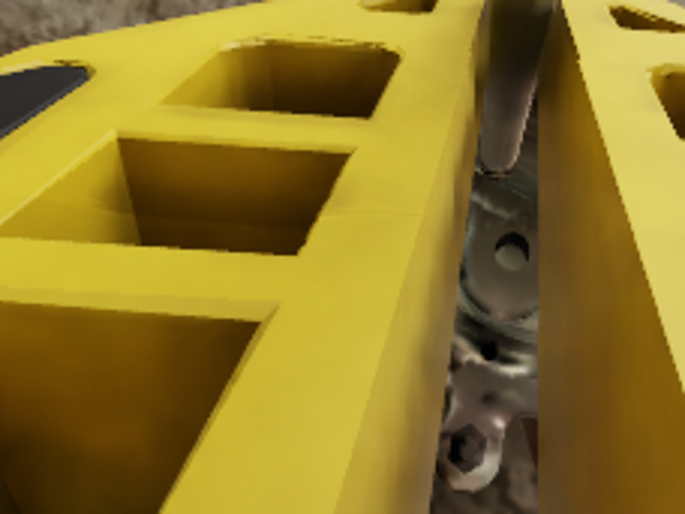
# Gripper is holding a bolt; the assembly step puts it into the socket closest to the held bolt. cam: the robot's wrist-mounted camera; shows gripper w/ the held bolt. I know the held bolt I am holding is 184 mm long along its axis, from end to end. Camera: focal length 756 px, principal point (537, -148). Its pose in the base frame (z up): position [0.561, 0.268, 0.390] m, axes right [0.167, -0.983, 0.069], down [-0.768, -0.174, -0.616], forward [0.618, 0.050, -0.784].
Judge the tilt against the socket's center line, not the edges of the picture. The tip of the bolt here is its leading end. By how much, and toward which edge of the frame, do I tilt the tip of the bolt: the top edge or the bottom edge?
4.7° toward the bottom edge

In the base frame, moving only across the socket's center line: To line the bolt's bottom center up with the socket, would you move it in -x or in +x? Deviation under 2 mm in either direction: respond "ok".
-x

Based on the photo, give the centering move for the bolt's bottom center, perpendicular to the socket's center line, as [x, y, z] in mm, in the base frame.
[-7.3, -4.7, 0.0]

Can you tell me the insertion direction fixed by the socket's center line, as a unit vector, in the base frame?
[0.00, 0.00, -1.00]

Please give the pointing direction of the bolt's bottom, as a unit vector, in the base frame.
[0.08, 0.02, -1.00]

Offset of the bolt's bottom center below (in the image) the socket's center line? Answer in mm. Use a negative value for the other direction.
-8
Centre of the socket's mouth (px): (512, 251)
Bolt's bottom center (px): (496, 164)
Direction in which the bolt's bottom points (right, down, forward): [-0.08, 0.55, 0.83]
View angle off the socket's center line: 10.6 degrees
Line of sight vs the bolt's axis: 11.2 degrees

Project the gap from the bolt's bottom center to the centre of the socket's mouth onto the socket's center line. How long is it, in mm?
Unclear when looking along the axis: roughly 19 to 34 mm. A look from the side would settle it.
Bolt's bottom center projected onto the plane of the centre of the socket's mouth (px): (493, 200)
